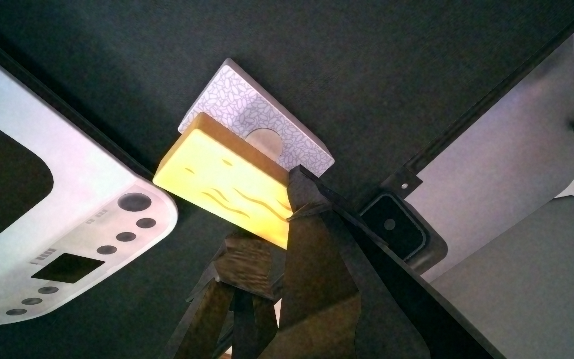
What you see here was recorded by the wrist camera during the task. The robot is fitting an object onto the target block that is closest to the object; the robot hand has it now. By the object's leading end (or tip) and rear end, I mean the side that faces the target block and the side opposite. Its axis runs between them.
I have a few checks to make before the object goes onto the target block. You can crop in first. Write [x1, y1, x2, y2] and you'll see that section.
[60, 0, 380, 320]
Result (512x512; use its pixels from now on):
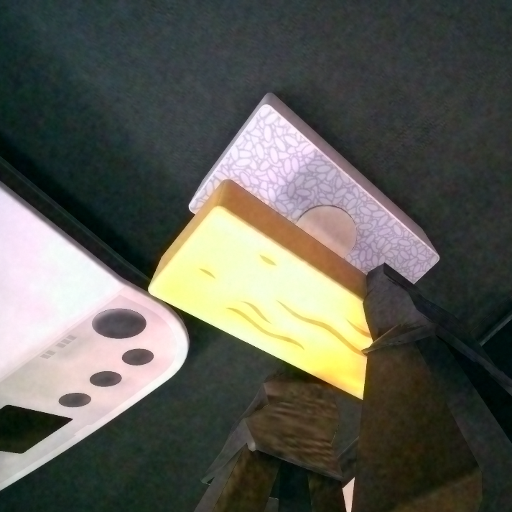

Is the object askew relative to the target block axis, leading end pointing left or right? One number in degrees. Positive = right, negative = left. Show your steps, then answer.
Leading end at (337,309)
10 mm back along its center line: (338,341)
If it were straight, that would be at (341,336)
The difference has a component of 4.0 px left
At about 4.59 px/mm, that's 4.0 / 4.59 = 0.9 mm
Its rear end leans asin(0.9 / 10) = 5° that way, so its leading end points right
Final answer: 5

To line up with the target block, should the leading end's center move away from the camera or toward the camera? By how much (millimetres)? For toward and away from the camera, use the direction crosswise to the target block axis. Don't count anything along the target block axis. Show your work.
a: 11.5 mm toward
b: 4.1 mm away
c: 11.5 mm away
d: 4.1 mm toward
Leading end at (337,309), target block at (325,236)
Gap along the axis ≈ 31.9 mm
Pushed straight on, it lands at (327,248)
Its miss has a component of 12.4 px away from the camera
Scale that way ≈ 3.01 px/mm
Offset = 12.4 / 3.01 = 4.1 mm
Final answer: d

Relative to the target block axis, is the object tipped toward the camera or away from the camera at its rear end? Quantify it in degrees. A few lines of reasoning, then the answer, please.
Leading end at (337,309)
10 mm back along its center line: (338,341)
If it were straight, that would be at (341,336)
The difference has a component of 5.0 px away from the camera
At about 3.53 px/mm, that's 5.0 / 3.53 = 1.4 mm
Its rear end leans asin(1.4 / 10) = 8° that way, so its leading end points toward the camera
Final answer: Away, 8°
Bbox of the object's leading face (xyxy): [159, 173, 472, 391]
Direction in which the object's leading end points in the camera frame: [-0.07, -0.66, 0.75]
